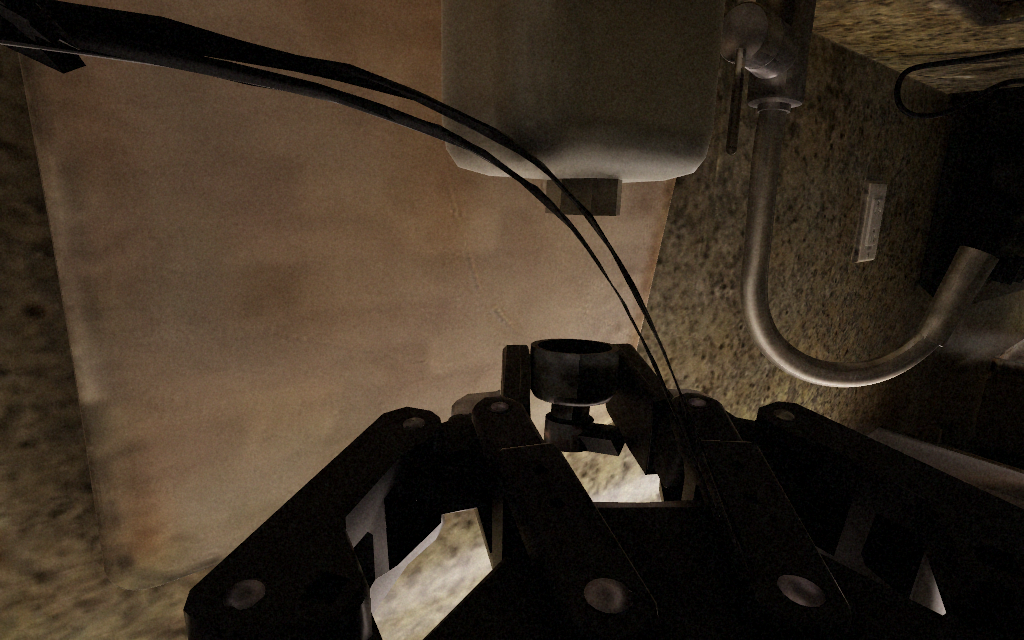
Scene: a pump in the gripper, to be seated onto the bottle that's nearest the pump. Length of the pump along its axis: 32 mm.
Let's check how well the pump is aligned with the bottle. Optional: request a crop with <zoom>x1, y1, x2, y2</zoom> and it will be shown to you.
<zoom>370, 190, 720, 540</zoom>
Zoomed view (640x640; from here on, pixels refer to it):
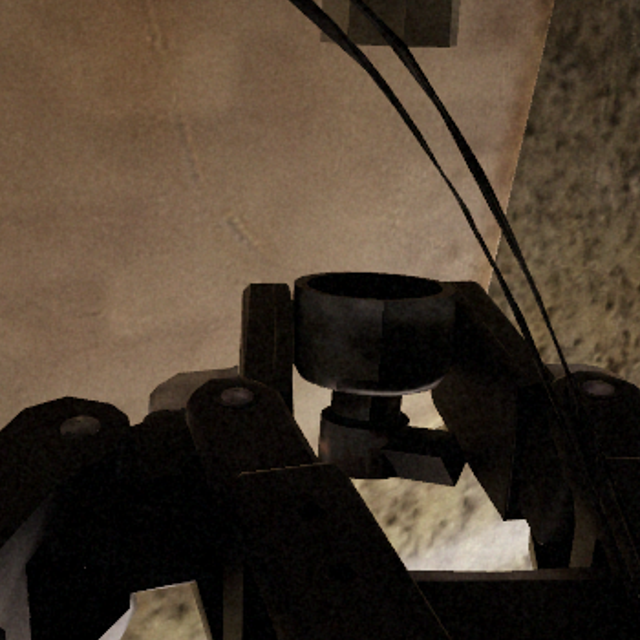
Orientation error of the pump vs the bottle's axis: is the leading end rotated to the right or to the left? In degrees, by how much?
1° right
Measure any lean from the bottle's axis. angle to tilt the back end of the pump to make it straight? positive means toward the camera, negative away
-3°
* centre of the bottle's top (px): [388, 44]
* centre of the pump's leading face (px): [374, 281]
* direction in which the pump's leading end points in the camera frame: [0.05, -0.98, -0.17]
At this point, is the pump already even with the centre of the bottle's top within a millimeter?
no
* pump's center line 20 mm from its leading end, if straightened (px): [367, 401]
